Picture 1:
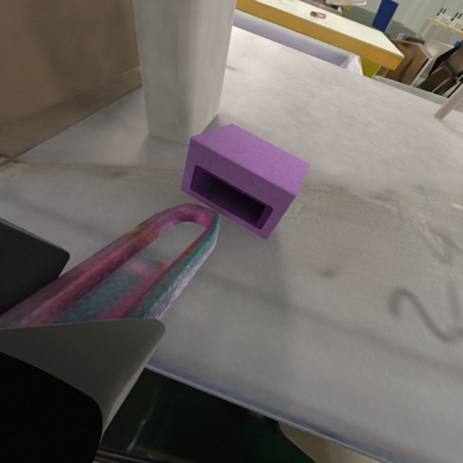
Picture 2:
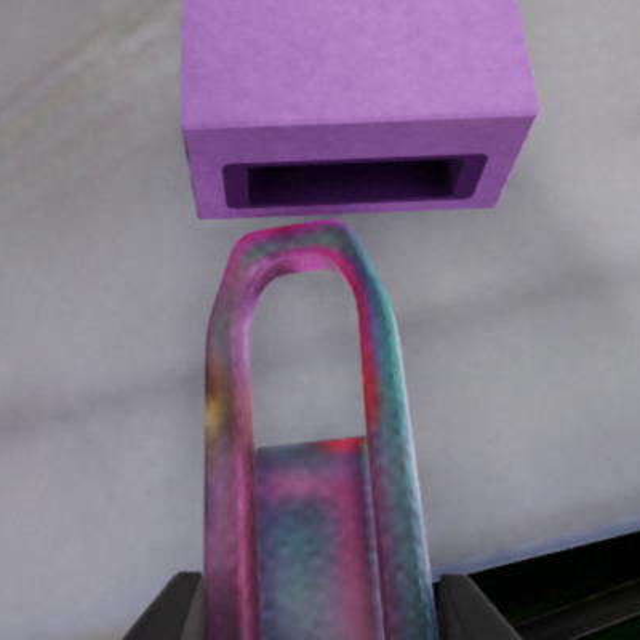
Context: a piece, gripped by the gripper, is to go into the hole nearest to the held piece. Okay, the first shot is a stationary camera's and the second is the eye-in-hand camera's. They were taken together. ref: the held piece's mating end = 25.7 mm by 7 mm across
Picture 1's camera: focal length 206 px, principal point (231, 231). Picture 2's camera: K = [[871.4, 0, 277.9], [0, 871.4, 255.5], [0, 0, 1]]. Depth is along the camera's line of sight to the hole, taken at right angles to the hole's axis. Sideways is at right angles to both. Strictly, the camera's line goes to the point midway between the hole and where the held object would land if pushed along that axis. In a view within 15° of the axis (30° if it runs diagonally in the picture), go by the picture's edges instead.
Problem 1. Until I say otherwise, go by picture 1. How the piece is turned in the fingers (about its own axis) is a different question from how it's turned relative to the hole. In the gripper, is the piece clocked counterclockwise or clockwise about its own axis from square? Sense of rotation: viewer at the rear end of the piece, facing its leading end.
Counterclockwise

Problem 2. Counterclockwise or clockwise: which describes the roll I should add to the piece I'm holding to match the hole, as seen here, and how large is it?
Clockwise, 15°.

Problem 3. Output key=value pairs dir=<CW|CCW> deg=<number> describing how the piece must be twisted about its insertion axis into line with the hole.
dir=CW deg=15

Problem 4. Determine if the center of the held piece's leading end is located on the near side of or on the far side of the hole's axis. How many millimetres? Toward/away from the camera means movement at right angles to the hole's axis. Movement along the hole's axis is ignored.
14.1 mm to the far side

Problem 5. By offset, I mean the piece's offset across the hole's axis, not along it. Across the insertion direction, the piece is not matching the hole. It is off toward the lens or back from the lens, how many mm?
Back from the lens, 14.1 mm.
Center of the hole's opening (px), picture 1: (228, 198)
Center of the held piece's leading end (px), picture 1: (203, 212)
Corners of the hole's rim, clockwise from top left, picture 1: (201, 169), (266, 206), (255, 225), (195, 190)
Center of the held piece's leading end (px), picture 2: (295, 233)
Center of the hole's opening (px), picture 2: (352, 182)
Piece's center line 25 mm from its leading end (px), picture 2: (305, 400)
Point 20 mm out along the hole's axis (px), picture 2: (366, 321)
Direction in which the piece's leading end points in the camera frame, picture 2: [-0.05, -0.90, 0.43]
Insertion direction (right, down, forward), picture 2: [-0.05, -0.90, 0.44]
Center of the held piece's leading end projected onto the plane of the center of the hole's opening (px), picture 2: (294, 227)
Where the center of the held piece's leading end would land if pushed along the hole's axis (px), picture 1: (205, 211)
